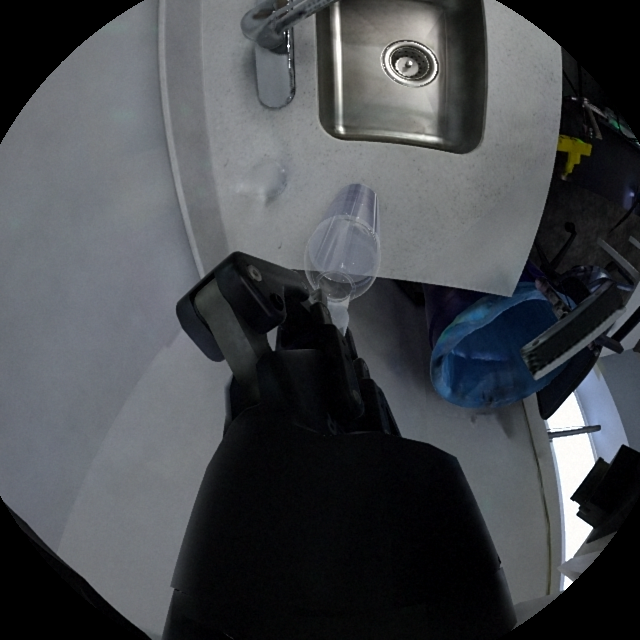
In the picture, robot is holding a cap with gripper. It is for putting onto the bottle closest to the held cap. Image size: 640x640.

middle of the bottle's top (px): [334, 289]
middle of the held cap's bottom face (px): [327, 316]
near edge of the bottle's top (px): [339, 272]
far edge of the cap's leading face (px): [323, 332]
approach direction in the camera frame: [0.19, -0.66, 0.73]
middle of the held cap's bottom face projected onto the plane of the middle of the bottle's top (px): [334, 289]

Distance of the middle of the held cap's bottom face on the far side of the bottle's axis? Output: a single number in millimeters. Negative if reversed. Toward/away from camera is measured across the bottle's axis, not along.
0.0

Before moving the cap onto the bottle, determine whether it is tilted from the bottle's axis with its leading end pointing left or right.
right

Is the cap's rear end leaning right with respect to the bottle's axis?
no

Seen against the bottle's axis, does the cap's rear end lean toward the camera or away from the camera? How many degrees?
toward, 5 deg

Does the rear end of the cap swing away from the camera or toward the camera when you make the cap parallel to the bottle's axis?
away
